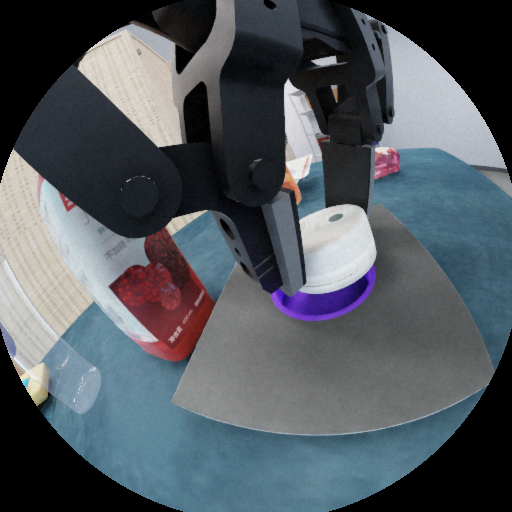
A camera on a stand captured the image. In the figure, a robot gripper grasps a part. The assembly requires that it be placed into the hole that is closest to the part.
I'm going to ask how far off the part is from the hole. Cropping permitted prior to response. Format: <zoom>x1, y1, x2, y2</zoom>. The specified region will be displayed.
<zoom>270, 200, 460, 390</zoom>
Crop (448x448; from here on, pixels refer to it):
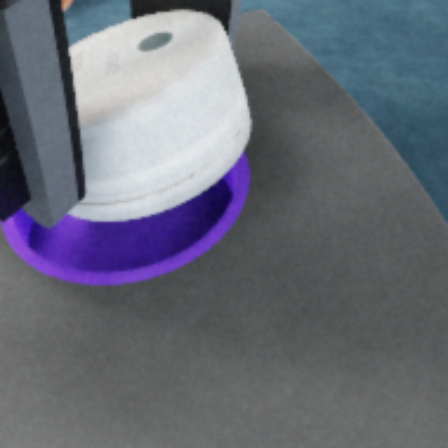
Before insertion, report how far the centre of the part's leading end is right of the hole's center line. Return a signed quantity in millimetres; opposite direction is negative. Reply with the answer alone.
5.7
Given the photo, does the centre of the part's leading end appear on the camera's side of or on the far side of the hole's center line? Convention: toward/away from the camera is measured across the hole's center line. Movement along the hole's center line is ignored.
far side
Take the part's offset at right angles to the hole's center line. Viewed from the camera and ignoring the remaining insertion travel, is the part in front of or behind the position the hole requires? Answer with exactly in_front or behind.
behind
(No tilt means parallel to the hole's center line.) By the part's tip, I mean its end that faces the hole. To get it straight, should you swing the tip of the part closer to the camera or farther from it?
farther
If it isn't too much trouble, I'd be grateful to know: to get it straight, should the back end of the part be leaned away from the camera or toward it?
Toward
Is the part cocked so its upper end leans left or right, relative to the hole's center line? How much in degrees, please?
8° left
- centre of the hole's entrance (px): [120, 177]
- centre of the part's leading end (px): [144, 144]
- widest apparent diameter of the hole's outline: 229 px
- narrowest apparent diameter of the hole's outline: 153 px
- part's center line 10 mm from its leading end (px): [126, 97]
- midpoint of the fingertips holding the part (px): [114, 79]
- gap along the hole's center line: 3.7 mm
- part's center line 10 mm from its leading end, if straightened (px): [134, 98]
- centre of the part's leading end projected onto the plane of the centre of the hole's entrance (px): [147, 159]
